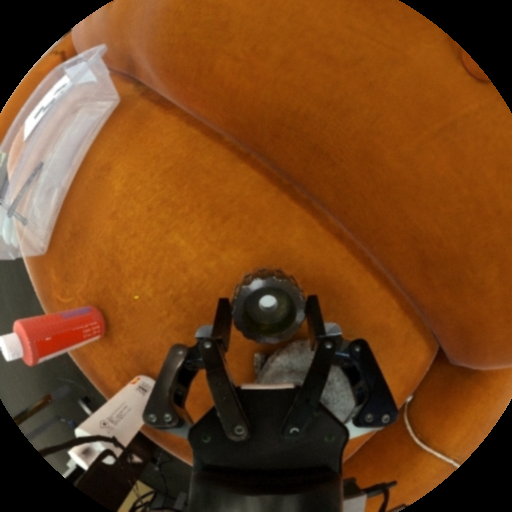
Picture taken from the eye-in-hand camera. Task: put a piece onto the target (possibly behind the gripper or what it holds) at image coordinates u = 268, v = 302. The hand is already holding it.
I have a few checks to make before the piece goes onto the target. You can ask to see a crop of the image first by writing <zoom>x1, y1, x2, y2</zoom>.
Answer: <zoom>210, 230, 330, 350</zoom>
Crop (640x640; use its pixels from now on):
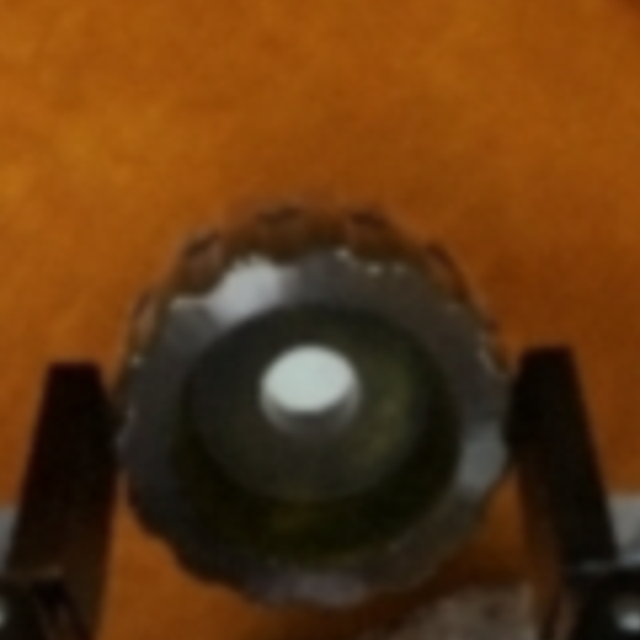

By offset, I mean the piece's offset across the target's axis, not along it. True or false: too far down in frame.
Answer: False

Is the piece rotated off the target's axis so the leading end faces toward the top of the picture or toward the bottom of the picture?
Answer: Up

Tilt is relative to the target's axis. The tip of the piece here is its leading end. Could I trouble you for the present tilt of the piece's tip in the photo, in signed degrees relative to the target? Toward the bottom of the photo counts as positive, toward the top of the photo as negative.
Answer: -10°
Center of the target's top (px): (311, 388)
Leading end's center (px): (307, 367)
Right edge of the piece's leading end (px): (489, 363)
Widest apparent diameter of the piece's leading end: 365 px
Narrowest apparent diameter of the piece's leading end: 340 px
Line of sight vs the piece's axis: 20°
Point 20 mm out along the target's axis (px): (314, 412)
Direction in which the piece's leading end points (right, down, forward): [0.02, -0.14, 0.99]

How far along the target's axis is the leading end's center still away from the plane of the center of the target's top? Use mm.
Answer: Can't tell exactly when looking along the axis: roughly 0 to 14 mm. A side view would help.
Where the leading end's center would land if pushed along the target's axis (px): (306, 360)
